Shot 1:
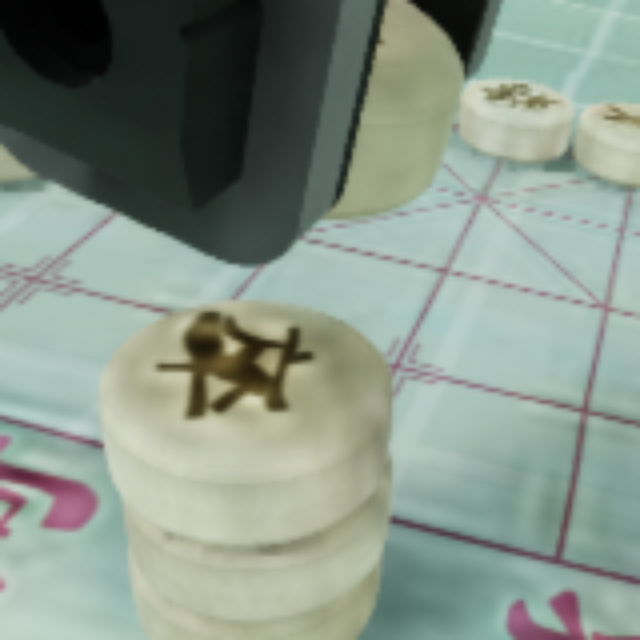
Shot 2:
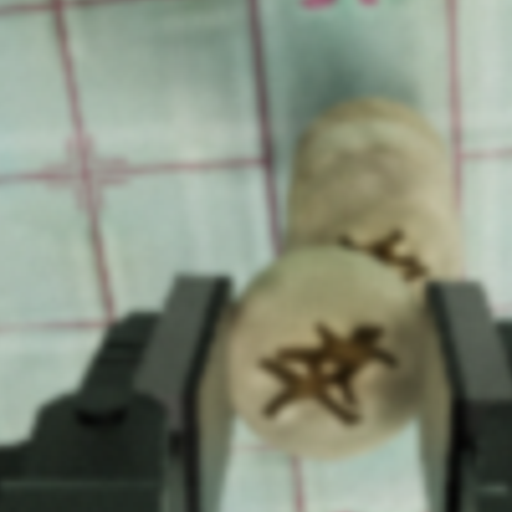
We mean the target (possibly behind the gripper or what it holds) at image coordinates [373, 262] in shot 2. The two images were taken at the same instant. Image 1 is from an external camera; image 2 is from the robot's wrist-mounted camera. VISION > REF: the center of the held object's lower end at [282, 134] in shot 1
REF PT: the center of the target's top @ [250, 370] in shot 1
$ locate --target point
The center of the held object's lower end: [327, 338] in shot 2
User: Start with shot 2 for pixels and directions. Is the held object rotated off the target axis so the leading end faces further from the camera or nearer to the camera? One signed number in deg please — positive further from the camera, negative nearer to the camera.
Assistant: 11

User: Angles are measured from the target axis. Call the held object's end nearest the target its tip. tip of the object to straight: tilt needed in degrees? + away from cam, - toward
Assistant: -11°

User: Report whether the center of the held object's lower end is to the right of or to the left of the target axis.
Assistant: Left

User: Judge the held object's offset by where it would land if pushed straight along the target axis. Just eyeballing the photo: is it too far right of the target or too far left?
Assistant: It's too far left.

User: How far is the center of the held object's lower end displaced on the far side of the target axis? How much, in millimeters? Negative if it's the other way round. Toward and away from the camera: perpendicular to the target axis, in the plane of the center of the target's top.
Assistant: -0.4
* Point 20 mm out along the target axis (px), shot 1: [240, 156]
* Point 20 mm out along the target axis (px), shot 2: [374, 343]
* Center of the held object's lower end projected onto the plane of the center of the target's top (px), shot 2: [331, 259]
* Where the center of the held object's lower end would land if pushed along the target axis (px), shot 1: [285, 337]
